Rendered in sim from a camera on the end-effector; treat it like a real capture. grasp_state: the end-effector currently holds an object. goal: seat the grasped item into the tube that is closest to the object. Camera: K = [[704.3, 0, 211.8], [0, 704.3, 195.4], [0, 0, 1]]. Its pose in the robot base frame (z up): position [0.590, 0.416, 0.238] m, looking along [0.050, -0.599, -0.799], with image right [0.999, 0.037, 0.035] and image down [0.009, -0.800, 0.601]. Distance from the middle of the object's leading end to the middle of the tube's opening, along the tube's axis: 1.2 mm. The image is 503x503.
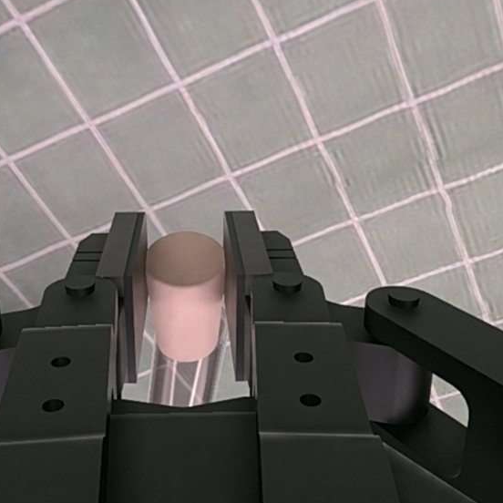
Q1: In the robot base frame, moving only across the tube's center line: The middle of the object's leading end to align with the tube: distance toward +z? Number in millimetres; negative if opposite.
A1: -7.8
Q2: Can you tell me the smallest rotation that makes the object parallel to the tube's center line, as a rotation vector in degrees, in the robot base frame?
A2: [-1, 0, -7]
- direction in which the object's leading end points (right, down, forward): [-0.01, 0.78, 0.62]
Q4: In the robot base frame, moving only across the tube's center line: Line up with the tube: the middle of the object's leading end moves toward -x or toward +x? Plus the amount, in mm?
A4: +x, 1.9 mm
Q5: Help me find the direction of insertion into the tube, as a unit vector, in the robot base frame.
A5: [-0.09, -1.00, -0.01]
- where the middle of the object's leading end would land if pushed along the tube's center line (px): (186, 341)
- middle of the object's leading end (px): (187, 338)
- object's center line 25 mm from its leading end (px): (185, 266)
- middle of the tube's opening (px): (193, 318)
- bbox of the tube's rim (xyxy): [160, 294, 226, 344]
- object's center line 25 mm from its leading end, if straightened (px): (198, 265)
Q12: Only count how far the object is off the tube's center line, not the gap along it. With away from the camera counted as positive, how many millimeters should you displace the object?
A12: 8.0 mm
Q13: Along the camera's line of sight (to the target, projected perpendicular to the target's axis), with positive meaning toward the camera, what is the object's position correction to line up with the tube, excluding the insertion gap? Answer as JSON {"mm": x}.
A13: {"mm": -8.0}
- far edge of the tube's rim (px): (197, 295)
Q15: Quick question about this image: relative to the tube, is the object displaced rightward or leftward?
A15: It's displaced leftward.
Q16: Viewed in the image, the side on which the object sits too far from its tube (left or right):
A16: Left
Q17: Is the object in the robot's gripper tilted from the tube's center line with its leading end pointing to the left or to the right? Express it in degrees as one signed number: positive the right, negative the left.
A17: +6.5
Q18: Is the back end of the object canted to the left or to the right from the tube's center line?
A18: left
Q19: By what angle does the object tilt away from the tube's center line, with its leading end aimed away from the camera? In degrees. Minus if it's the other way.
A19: +1.7
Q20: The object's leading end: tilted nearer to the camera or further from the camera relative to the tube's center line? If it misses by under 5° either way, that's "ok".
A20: ok
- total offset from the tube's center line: 8.1 mm
